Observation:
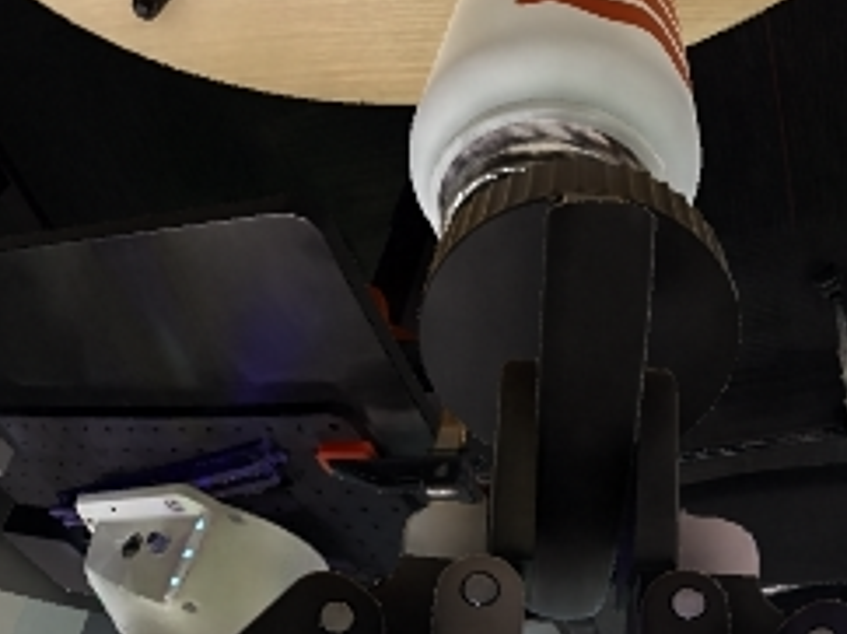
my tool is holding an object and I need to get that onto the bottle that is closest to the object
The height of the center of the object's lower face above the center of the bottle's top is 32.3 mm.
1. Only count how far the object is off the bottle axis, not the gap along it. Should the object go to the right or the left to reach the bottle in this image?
The left
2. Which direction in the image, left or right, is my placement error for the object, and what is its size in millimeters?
Right, 9 mm
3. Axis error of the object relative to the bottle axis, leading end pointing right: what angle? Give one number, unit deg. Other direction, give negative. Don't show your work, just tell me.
-1
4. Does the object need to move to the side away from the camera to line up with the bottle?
Yes
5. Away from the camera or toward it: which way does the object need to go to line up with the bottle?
away
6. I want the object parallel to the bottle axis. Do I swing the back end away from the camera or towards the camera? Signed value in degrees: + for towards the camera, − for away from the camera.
-17
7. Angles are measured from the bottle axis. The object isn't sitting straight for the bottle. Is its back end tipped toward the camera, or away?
Toward
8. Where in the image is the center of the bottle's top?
(545, 249)
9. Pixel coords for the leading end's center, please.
(579, 299)
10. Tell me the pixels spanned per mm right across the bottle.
3.7
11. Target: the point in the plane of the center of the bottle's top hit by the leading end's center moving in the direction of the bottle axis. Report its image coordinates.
(583, 210)
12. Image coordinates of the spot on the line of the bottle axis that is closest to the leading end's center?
(537, 338)
